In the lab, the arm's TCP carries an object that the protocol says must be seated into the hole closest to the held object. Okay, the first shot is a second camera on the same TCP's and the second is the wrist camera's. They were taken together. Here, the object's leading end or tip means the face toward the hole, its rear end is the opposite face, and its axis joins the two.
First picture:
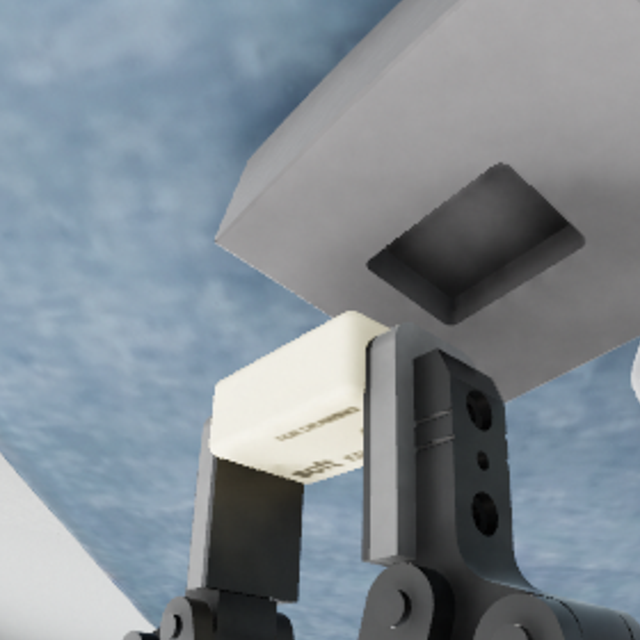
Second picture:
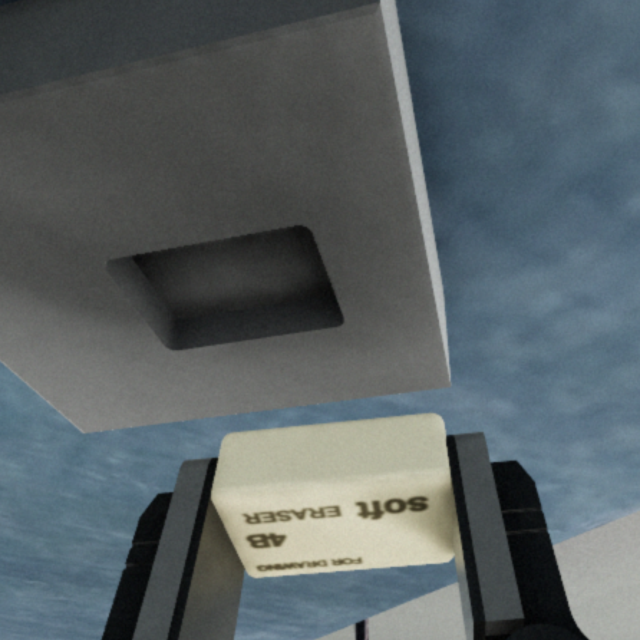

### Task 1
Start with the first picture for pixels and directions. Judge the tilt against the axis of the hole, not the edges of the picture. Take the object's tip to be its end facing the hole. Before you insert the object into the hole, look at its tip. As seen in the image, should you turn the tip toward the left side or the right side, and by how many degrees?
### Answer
The right side, 8 degrees

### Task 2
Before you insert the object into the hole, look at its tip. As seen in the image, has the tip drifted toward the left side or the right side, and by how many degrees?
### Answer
The left side, 8 degrees

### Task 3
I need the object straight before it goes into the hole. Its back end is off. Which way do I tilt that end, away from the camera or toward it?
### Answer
Toward the camera.

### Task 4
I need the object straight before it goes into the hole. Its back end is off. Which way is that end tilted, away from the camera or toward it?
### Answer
Away from the camera.

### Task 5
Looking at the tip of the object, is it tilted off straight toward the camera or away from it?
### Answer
Toward

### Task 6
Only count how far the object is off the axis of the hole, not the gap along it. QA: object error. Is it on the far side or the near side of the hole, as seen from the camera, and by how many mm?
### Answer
Far side, 5.1 mm

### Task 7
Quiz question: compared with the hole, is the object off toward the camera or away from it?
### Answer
Away from it

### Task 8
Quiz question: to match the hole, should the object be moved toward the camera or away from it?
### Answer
Toward it

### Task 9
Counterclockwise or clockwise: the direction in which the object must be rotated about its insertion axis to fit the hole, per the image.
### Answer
counterclockwise

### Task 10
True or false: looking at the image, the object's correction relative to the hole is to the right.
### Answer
True
